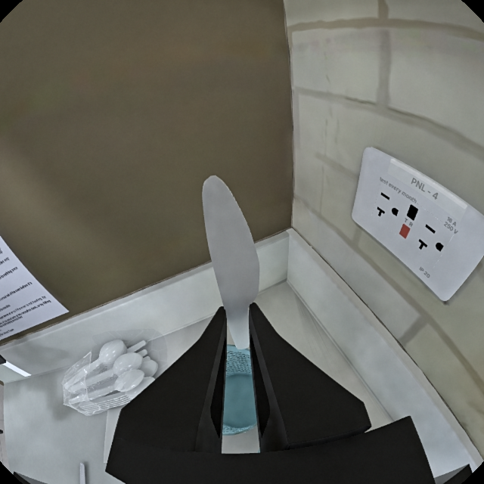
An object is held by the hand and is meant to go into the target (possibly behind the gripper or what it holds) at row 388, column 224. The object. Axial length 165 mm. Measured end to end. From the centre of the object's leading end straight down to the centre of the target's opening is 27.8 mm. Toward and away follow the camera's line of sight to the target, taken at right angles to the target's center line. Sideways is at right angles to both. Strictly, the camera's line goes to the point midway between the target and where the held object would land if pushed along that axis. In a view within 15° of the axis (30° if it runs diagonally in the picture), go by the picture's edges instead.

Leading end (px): (242, 347)
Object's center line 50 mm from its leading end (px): (241, 331)
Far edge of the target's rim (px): (202, 351)
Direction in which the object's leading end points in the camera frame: [0.03, 0.63, 0.77]
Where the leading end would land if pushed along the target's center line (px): (246, 357)
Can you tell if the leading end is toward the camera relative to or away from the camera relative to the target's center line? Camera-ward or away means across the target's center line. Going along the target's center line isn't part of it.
Away
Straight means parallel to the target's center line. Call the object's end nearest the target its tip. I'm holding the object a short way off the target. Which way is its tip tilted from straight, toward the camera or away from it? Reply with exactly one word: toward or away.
away
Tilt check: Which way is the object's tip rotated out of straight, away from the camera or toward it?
The tip is rotated 8° away from the camera.
